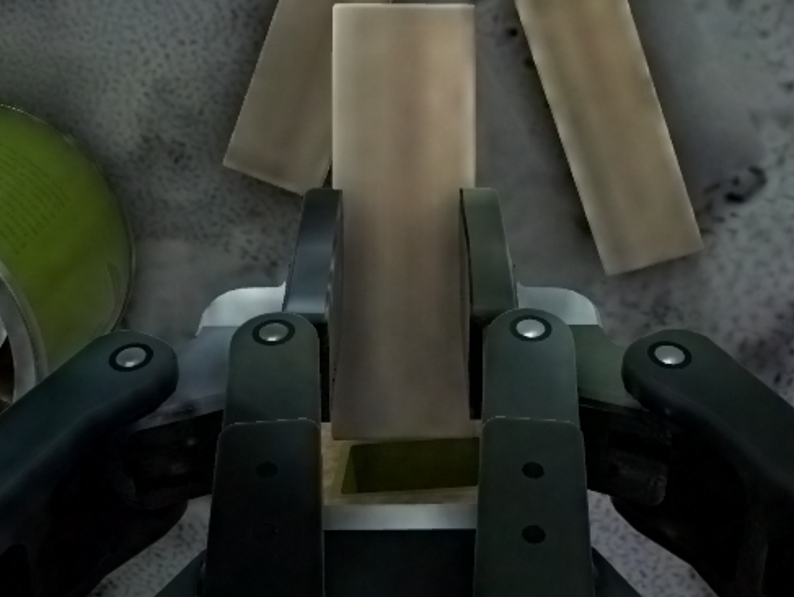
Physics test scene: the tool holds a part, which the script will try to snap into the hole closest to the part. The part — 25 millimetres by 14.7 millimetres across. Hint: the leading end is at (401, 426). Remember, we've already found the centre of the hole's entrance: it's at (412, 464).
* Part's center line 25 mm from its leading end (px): (402, 286)
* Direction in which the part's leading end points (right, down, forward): [0.00, 1.00, -0.01]
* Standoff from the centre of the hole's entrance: 14.7 mm
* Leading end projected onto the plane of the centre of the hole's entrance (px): (411, 498)
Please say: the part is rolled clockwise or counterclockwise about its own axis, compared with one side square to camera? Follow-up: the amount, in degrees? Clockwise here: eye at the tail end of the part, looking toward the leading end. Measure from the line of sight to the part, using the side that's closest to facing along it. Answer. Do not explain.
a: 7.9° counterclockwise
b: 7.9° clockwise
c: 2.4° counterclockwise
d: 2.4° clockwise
c
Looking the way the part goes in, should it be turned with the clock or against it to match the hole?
With it
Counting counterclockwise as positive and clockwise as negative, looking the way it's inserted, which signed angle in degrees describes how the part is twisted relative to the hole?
8.2°
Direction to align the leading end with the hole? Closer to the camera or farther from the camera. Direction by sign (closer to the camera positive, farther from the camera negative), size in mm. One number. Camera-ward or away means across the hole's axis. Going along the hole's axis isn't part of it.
-10.1
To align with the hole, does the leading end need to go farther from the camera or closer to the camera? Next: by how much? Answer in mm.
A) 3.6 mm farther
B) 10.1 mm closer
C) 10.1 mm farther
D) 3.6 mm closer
C
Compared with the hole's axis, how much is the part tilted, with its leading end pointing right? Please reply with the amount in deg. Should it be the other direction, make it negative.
-8.1
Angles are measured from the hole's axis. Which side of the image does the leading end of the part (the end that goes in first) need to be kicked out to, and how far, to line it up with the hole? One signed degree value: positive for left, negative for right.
-8.1°
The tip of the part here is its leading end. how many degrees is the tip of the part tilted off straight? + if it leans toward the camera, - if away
+13.9°
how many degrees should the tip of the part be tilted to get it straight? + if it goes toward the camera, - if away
-13.9°
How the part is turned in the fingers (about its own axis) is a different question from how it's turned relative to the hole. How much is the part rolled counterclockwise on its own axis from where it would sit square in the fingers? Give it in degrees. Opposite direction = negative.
2.7
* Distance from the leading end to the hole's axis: 10.1 mm
